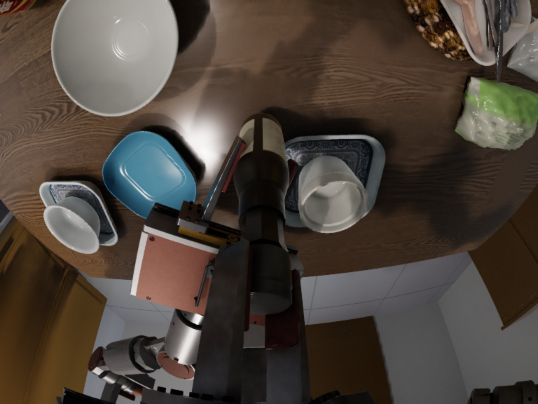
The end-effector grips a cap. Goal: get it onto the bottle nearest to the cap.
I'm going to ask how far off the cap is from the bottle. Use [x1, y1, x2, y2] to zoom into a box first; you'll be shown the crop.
[230, 230, 330, 330]
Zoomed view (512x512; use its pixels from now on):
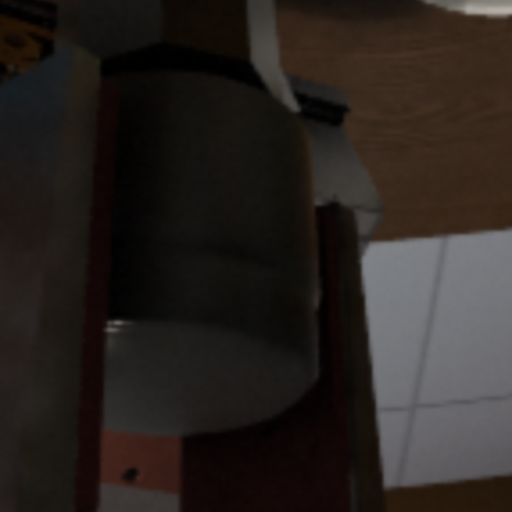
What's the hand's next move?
Swing the cap's rear end 3° nearer to the camera, pivoting on its leading end. Then guide it straight on.
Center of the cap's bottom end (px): (166, 155)
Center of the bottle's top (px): (167, 117)
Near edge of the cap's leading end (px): (164, 70)
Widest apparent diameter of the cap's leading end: 288 px
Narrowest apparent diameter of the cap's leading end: 155 px
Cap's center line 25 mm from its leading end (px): (163, 369)
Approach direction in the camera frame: [-0.03, -0.66, 0.75]
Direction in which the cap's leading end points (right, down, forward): [0.00, -0.70, 0.71]
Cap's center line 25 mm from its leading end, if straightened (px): (171, 364)
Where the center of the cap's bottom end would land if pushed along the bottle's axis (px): (165, 116)
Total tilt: 4°
